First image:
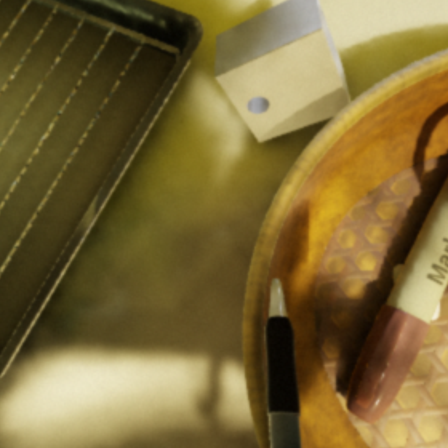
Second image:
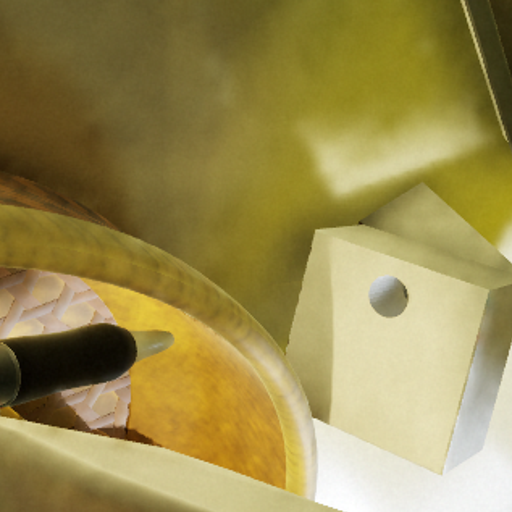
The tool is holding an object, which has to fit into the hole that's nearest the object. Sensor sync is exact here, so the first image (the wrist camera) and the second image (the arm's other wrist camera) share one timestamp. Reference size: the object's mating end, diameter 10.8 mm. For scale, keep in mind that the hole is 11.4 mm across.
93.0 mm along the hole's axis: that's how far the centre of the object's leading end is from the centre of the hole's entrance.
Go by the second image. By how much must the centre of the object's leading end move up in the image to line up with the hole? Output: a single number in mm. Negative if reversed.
-2.1
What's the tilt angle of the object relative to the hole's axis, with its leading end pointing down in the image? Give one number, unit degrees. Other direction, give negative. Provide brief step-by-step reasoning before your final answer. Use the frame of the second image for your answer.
Leading end at (169, 338)
30 mm back along its center line: (70, 359)
If it were straight, that would be at (71, 361)
The difference has a component of 2.4 px up in the image
At about 5.74 px/mm, that's 2.4 / 5.74 = 0.4 mm
Its back end leans asin(0.4 / 30) = 1° that way, so its leading end points down in the image
Answer: 1
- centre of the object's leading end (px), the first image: (276, 279)
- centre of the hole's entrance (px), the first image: (258, 105)
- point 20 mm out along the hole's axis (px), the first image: (259, 134)
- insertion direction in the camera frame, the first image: [0.04, -0.84, 0.54]
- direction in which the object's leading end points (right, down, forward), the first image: [0.04, -0.85, 0.53]
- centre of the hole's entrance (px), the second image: (388, 296)
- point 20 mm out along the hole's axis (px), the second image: (356, 304)
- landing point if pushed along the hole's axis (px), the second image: (366, 293)
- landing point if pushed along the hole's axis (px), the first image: (265, 112)
